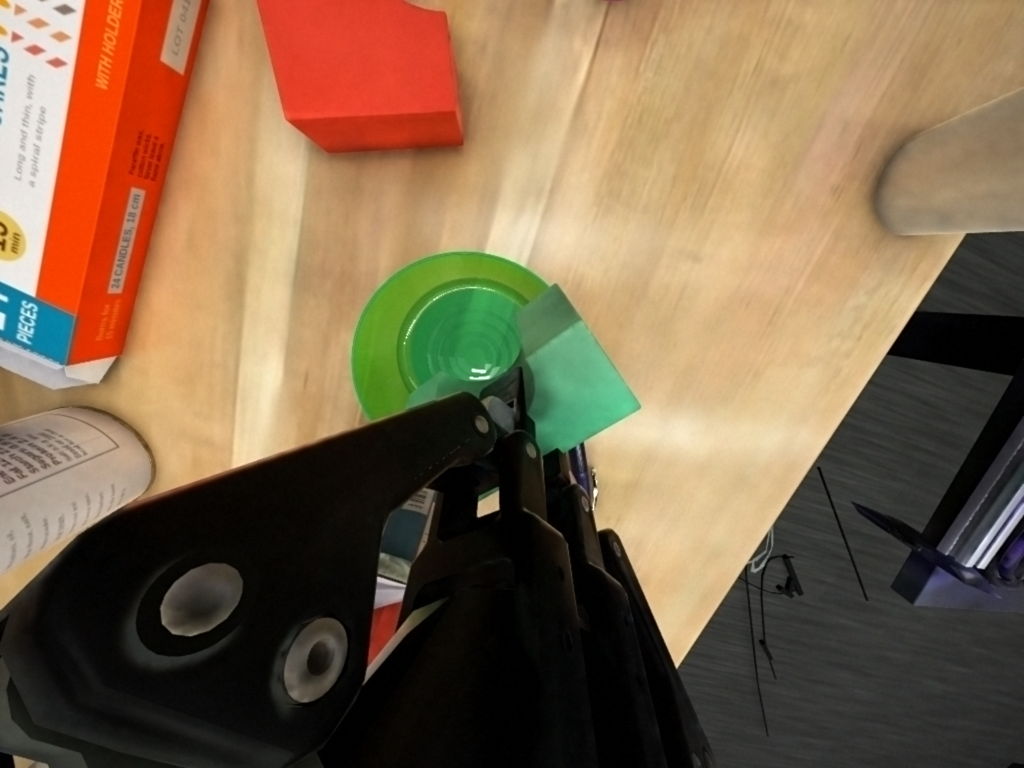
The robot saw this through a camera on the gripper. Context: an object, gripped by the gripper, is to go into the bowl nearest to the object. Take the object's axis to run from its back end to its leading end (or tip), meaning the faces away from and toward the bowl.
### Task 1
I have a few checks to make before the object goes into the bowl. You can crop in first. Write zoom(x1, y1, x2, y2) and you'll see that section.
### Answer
zoom(170, 100, 720, 650)
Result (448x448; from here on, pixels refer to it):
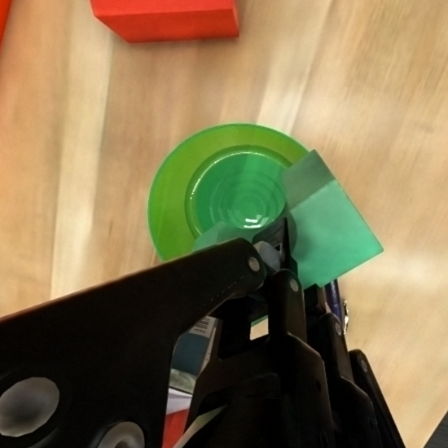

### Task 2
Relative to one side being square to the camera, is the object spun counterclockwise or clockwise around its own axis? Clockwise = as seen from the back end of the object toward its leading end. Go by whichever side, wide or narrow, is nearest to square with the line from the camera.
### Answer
counterclockwise

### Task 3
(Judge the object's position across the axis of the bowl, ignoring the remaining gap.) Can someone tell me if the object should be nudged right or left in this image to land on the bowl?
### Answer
It should be nudged left.

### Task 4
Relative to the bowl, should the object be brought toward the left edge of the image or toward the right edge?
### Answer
It should be brought toward the left edge.

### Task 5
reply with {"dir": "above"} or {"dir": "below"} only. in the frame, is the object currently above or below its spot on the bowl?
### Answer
{"dir": "above"}

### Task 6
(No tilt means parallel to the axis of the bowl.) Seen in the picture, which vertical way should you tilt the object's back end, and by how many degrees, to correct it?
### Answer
Up, 15.5°

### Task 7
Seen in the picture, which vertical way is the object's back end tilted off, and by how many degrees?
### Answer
Down, 15.5°

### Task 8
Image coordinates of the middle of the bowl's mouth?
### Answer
(244, 224)

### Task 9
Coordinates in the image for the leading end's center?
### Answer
(273, 223)

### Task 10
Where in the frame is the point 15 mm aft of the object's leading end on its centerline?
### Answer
(275, 239)

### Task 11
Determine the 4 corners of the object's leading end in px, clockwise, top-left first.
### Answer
(195, 239), (314, 147), (355, 206), (243, 279)

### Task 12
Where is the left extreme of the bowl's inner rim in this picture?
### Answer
(150, 225)

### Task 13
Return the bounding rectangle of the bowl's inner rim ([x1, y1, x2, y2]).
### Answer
[150, 125, 334, 304]

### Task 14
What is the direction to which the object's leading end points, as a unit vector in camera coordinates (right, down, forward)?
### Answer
[-0.07, -0.54, 0.84]

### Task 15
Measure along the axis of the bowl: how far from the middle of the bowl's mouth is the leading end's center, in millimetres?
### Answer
31.9 mm

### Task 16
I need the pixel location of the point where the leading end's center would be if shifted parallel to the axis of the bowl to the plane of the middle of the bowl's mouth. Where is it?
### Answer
(272, 209)

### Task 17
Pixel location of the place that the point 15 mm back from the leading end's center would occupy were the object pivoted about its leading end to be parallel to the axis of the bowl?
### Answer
(274, 232)
